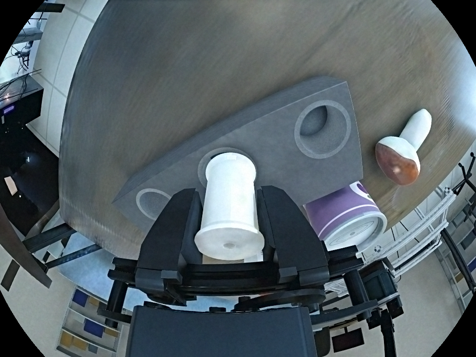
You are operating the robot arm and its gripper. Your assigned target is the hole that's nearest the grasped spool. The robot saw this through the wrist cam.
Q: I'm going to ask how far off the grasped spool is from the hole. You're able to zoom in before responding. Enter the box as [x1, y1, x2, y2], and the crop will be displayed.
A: [140, 130, 290, 280]
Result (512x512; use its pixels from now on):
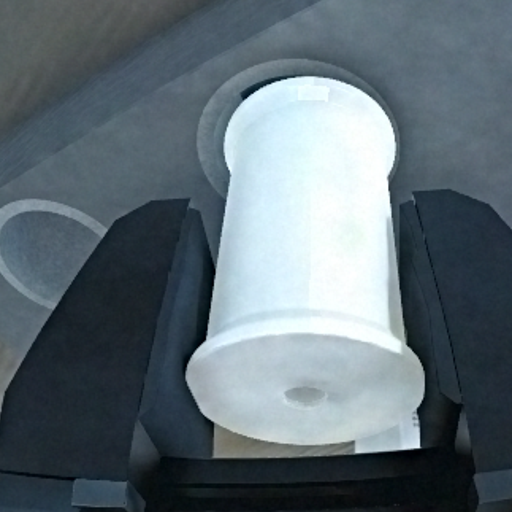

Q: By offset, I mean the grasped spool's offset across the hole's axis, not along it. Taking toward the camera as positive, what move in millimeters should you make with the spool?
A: -3.0 mm

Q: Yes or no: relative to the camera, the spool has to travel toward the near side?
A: No

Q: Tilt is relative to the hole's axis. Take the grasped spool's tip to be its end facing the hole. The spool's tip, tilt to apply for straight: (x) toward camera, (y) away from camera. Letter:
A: y

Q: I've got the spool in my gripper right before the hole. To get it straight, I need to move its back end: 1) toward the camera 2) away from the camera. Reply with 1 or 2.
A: 1

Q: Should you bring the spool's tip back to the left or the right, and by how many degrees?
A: The right, 2°

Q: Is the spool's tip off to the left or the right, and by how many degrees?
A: The left, 2°

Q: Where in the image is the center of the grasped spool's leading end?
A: (309, 147)

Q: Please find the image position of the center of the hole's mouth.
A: (297, 151)

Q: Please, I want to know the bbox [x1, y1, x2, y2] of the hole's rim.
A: [213, 75, 382, 216]

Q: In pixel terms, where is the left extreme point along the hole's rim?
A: (213, 144)

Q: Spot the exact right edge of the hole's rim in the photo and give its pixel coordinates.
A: (382, 158)

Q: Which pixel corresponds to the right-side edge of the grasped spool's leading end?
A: (393, 153)

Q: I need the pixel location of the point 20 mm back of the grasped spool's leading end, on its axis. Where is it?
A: (307, 232)

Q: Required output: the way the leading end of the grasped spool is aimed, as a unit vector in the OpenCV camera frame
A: [-0.02, -0.65, 0.76]

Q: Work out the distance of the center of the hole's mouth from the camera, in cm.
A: 11.2 cm

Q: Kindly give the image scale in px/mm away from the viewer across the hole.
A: 4.5

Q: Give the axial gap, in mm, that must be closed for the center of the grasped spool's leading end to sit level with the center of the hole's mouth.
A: 3.0 mm

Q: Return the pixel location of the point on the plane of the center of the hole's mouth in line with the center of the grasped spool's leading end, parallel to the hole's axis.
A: (310, 138)
